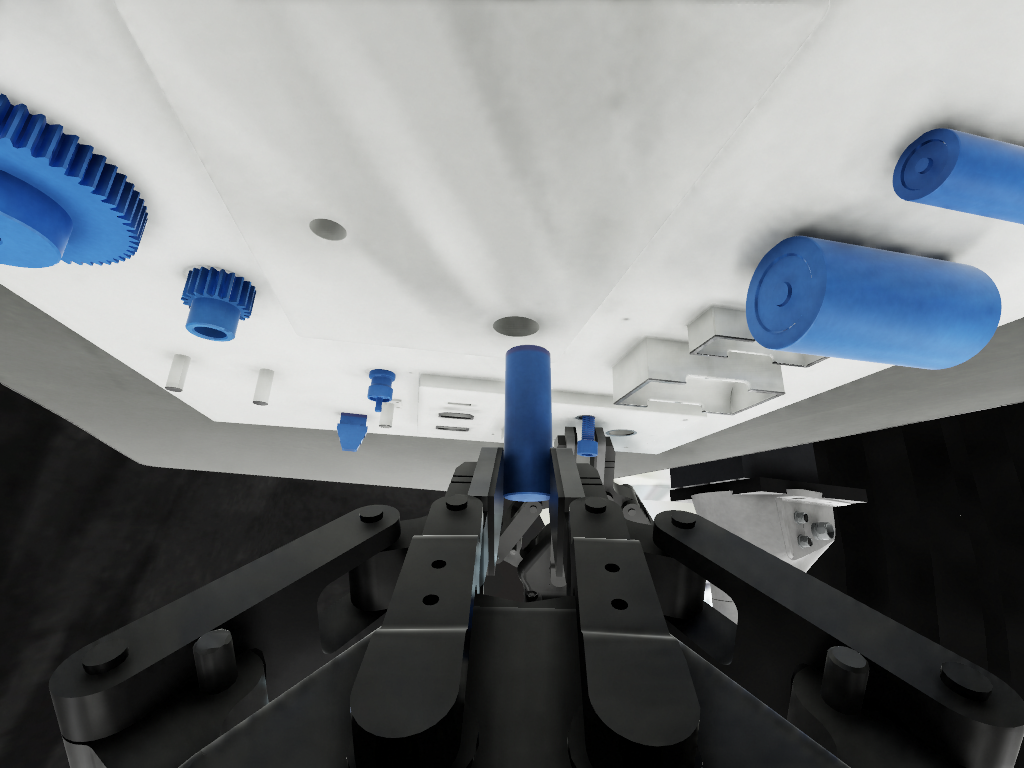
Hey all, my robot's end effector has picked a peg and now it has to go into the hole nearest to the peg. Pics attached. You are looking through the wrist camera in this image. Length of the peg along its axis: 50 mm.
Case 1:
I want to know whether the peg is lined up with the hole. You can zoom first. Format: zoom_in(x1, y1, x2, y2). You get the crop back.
zoom_in(460, 290, 700, 530)
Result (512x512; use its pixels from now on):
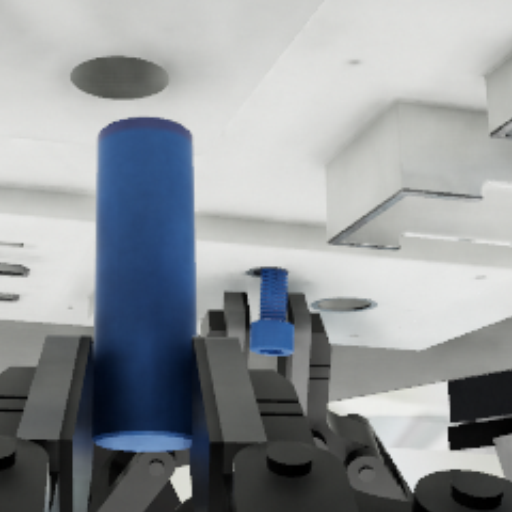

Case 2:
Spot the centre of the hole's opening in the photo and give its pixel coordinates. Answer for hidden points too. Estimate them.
(119, 79)

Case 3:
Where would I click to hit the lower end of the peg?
(144, 136)

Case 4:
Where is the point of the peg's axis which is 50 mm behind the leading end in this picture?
(144, 441)

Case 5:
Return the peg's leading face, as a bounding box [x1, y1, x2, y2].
[96, 114, 193, 156]

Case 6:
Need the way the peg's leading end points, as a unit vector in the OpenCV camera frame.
[0.01, -0.93, 0.37]

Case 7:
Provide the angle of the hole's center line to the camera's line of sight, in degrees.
64.4°

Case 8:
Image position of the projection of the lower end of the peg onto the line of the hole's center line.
(118, 137)

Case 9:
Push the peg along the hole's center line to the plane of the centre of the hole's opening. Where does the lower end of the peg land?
(146, 78)

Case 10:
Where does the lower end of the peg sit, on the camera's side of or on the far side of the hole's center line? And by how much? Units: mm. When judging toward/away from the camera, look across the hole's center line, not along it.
camera's side, 0.8 mm

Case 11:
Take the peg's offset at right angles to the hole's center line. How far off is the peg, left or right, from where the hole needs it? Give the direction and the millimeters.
4.5 mm right

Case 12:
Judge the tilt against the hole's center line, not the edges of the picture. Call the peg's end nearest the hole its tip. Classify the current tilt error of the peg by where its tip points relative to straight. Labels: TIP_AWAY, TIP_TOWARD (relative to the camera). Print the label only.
TIP_AWAY

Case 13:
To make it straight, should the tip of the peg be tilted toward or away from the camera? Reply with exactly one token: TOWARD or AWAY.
TOWARD
